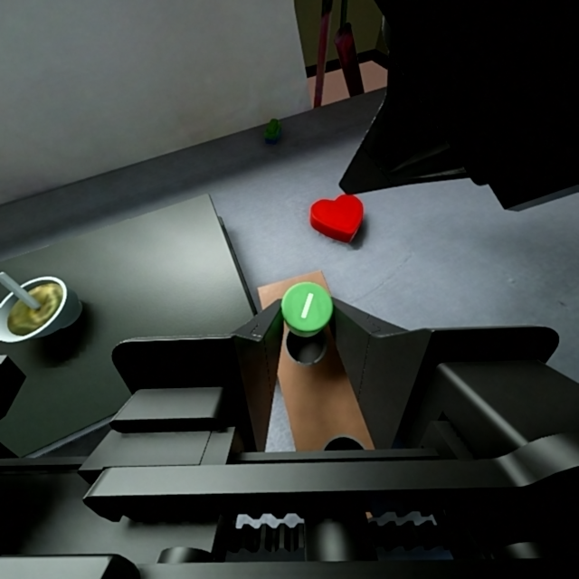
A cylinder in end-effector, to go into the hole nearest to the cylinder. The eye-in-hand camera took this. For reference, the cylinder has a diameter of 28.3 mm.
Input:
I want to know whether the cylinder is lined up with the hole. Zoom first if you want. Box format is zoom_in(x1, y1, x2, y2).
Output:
zoom_in(240, 240, 370, 370)
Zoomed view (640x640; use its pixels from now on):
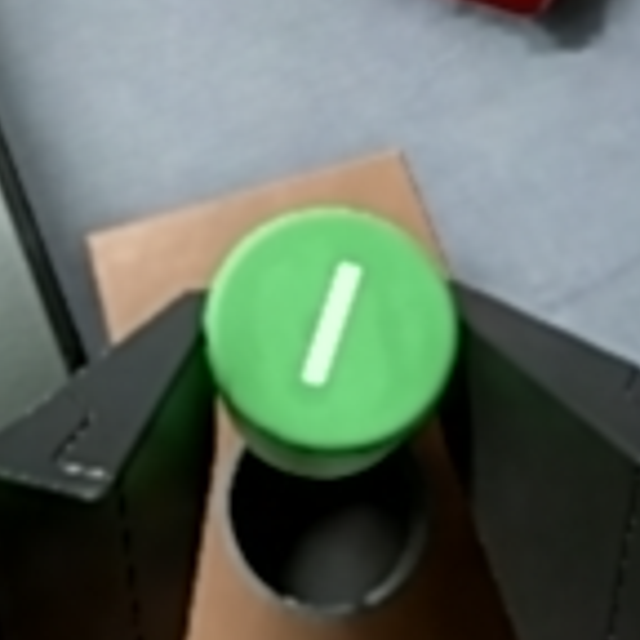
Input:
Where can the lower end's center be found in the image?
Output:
(319, 376)
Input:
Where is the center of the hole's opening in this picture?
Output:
(327, 502)
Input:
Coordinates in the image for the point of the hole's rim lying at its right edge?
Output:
(428, 502)
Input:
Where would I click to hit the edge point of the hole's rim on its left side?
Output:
(227, 502)
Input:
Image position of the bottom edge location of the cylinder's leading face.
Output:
(322, 479)
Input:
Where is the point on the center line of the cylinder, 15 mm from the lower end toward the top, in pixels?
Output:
(325, 351)
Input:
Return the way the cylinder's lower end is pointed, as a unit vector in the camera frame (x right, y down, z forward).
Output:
[0.03, 0.36, 0.93]
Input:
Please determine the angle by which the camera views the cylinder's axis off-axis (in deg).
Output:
12.3°
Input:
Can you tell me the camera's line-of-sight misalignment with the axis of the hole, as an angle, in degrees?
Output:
5.8°
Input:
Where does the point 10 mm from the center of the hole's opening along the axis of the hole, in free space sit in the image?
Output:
(332, 496)
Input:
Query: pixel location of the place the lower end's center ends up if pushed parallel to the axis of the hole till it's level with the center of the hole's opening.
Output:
(316, 389)
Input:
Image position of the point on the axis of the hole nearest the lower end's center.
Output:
(331, 497)
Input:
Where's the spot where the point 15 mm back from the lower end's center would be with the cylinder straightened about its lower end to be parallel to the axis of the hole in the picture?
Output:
(325, 349)
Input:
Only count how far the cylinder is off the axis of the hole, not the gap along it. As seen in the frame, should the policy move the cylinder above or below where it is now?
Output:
Below
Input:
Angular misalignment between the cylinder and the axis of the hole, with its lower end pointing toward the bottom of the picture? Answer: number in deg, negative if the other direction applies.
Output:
-0.9
